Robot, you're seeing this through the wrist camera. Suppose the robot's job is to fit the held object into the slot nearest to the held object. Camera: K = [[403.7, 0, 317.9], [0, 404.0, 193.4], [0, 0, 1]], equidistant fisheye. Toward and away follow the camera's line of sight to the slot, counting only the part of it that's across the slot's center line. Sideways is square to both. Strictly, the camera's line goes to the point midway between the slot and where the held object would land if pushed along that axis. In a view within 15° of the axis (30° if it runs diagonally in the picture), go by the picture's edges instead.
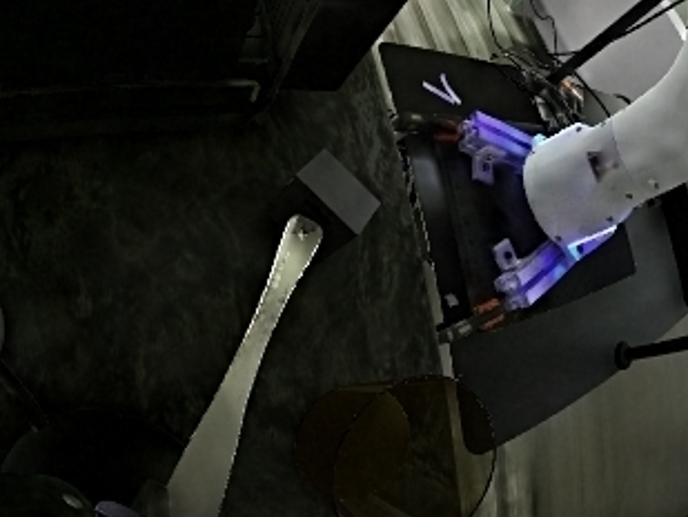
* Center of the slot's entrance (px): (317, 212)
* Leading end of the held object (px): (308, 220)
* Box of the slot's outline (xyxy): [303, 198, 331, 225]
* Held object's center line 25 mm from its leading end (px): (297, 245)
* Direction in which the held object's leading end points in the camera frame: [0.22, -0.50, 0.84]
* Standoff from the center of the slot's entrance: 13 mm
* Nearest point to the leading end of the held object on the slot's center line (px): (307, 223)
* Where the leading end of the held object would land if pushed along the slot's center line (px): (318, 208)
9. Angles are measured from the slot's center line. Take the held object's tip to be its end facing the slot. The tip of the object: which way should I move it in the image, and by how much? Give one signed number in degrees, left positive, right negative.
-11°
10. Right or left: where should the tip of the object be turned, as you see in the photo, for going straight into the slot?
right
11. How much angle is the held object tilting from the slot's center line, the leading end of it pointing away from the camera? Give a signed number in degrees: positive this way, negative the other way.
12
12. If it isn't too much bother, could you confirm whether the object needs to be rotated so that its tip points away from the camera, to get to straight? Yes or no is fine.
No
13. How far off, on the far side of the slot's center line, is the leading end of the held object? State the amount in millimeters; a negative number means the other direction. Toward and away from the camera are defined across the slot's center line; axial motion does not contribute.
-3
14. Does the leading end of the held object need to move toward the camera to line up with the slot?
No
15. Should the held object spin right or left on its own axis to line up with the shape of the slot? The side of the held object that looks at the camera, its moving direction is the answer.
Right
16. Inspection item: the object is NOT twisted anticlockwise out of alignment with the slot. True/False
False
